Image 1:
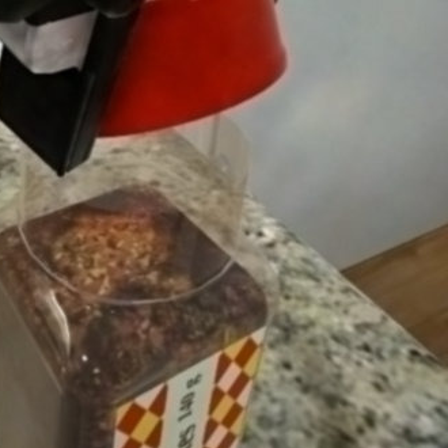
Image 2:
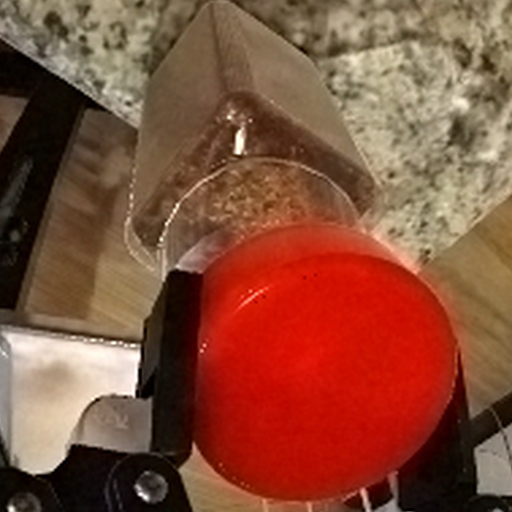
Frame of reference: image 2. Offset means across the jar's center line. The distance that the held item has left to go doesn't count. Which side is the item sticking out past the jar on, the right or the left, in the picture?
right

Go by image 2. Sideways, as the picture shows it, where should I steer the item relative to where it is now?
Further left

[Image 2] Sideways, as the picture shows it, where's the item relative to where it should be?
Too far right

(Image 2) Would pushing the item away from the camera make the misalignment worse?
Yes

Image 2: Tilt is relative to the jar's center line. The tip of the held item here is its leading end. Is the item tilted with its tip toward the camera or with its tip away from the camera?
It's tilted 18° with its tip away from the camera.

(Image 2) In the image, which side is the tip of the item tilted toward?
Left

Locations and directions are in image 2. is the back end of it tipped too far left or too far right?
right

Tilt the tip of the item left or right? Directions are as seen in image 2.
Right
